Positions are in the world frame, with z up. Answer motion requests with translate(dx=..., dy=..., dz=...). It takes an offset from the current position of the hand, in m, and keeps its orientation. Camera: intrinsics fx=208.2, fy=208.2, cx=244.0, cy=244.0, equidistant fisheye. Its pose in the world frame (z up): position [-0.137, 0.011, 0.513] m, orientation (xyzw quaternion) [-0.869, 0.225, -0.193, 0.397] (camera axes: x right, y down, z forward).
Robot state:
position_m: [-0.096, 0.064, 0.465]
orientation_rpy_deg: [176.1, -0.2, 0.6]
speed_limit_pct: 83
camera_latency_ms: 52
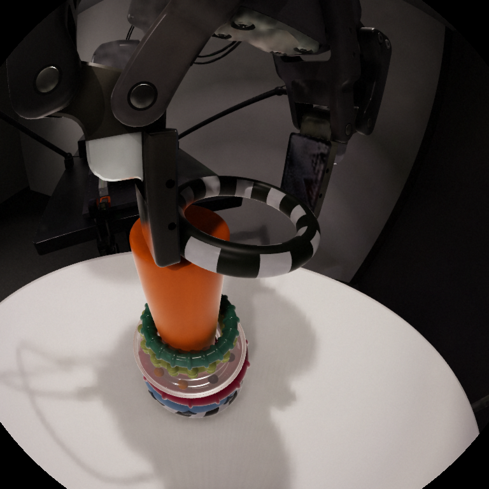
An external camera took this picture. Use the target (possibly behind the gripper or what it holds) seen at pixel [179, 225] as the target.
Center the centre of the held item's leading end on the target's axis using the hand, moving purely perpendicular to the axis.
translate(dx=-0.021, dy=0.011, dz=0.000)
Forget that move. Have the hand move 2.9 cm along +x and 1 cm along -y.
translate(dx=0.029, dy=-0.010, dz=0.000)
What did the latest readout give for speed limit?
83%
